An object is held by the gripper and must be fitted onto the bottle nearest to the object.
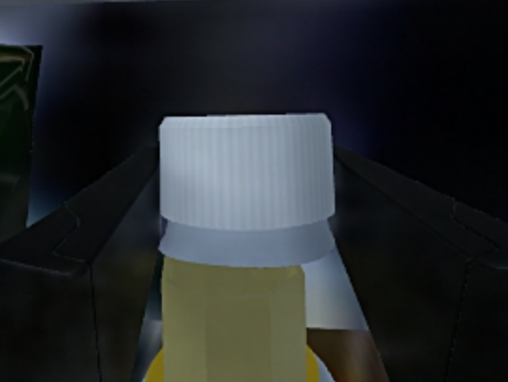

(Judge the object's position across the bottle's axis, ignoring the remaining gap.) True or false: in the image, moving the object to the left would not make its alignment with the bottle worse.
True

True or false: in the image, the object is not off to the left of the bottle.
True

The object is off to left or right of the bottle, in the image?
Right

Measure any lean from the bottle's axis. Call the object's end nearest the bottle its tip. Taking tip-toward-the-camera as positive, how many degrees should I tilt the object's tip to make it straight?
-8 degrees

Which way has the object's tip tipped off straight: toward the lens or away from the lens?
Toward the lens, by 8°.
